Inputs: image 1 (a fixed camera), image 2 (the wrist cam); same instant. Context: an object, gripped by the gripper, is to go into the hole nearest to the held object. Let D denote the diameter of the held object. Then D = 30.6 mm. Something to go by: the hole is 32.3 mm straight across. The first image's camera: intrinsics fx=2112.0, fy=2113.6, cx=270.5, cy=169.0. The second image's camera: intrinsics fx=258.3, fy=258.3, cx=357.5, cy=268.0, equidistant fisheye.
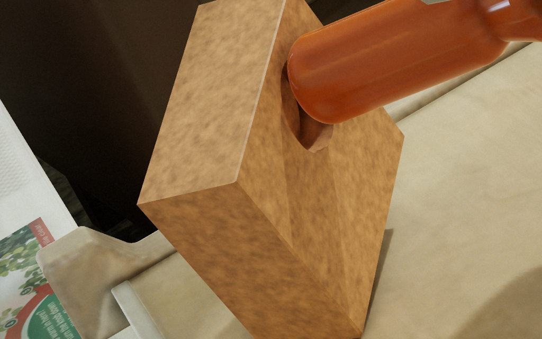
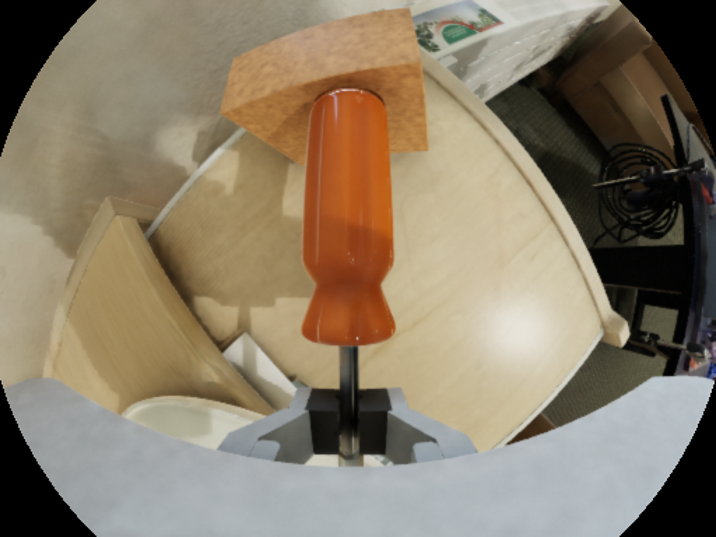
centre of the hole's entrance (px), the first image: (307, 103)
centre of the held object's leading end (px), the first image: (310, 83)
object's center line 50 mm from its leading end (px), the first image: (439, 30)
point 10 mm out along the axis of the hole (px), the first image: (334, 96)
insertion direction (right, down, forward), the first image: [-0.84, 0.19, 0.51]
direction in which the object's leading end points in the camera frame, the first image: [-0.77, 0.30, 0.56]
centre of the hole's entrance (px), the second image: (348, 108)
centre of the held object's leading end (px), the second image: (348, 108)
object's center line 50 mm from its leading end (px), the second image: (348, 223)
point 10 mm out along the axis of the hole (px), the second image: (348, 127)
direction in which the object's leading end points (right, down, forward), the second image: [-0.01, -0.99, 0.11]
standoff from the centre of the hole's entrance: 4 mm
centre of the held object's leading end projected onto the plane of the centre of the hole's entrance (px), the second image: (348, 100)
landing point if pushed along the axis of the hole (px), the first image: (299, 86)
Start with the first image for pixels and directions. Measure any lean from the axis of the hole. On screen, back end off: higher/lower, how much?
Higher, 7°
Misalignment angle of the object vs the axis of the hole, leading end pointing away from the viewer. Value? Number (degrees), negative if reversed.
+4
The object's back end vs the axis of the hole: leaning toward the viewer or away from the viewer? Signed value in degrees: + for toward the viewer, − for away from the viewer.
+4
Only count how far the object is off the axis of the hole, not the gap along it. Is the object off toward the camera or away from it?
toward
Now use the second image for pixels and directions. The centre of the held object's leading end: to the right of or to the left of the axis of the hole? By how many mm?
0 mm
